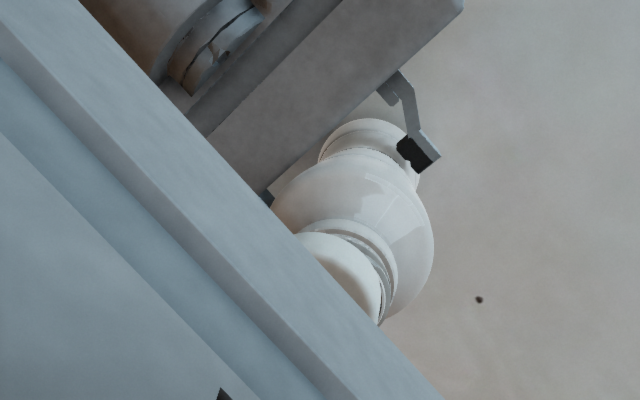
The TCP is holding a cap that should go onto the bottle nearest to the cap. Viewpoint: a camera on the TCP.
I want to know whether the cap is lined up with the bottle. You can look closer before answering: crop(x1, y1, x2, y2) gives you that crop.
crop(190, 140, 400, 350)
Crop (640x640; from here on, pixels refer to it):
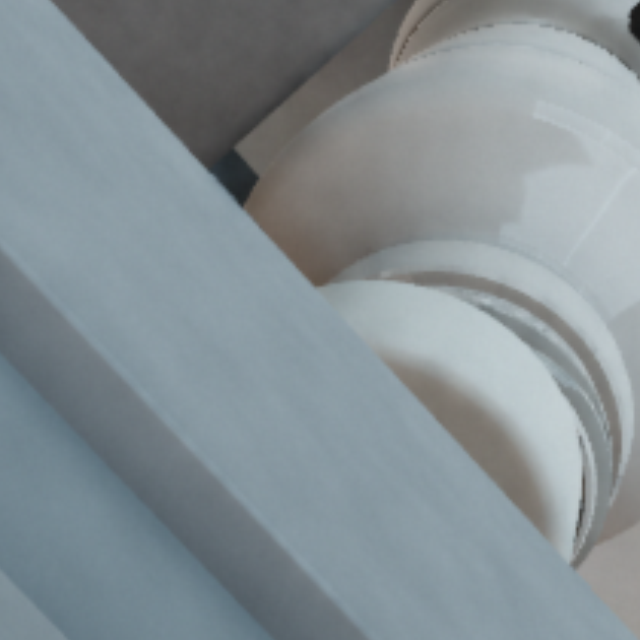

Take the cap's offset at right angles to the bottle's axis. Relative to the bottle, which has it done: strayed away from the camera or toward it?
toward

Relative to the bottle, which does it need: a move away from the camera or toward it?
away

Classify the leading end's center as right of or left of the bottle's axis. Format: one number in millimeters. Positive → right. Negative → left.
-5

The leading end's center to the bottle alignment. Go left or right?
right
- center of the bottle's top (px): [430, 484]
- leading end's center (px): [385, 461]
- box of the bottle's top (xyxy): [269, 332, 596, 626]
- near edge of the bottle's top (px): [477, 341]
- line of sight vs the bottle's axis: 30°
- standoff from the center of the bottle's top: 3 mm
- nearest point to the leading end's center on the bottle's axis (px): [425, 500]
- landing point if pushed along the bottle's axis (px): [391, 446]
